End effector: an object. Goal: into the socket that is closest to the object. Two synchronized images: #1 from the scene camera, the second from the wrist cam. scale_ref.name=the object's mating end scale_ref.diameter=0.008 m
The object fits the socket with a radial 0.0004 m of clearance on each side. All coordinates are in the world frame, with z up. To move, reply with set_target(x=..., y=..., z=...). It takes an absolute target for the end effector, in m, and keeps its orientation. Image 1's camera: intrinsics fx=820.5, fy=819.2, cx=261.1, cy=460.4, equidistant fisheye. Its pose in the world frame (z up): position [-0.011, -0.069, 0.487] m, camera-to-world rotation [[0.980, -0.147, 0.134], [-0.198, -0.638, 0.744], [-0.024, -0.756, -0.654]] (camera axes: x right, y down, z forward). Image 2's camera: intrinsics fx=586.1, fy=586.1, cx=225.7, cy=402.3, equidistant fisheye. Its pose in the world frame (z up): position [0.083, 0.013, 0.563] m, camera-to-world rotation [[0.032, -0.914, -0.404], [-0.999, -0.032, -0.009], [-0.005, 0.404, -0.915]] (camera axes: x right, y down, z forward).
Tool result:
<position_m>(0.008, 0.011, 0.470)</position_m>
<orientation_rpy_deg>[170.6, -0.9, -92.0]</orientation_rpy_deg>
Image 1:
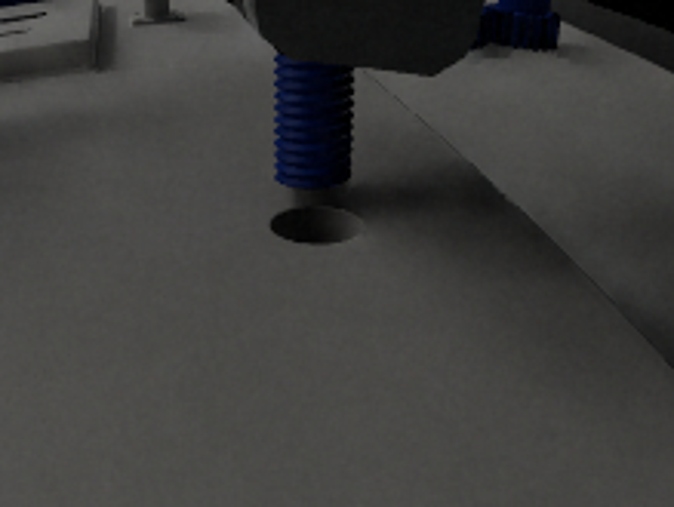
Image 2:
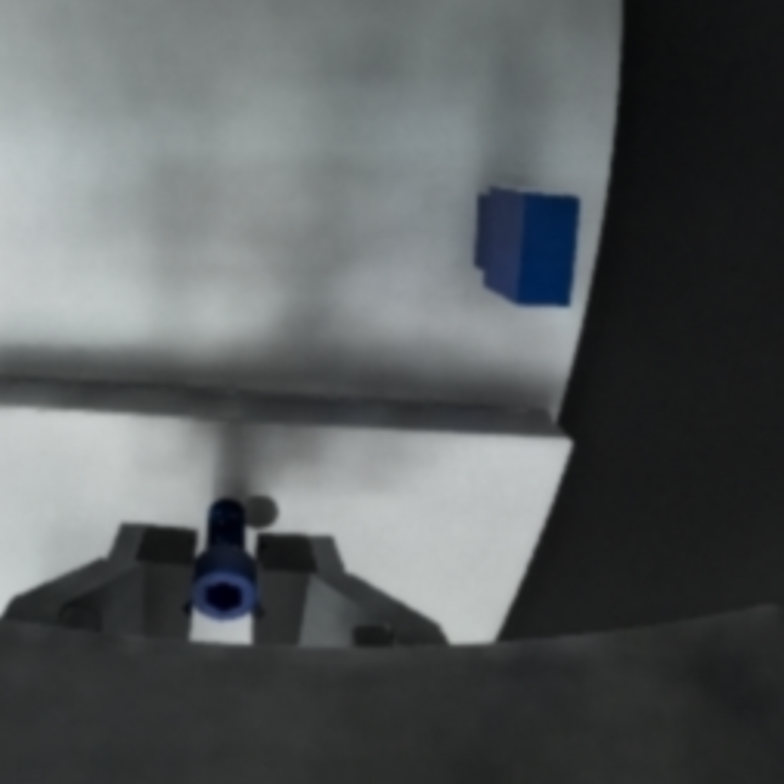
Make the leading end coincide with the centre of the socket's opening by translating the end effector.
set_target(x=0.007, y=0.004, z=0.468)
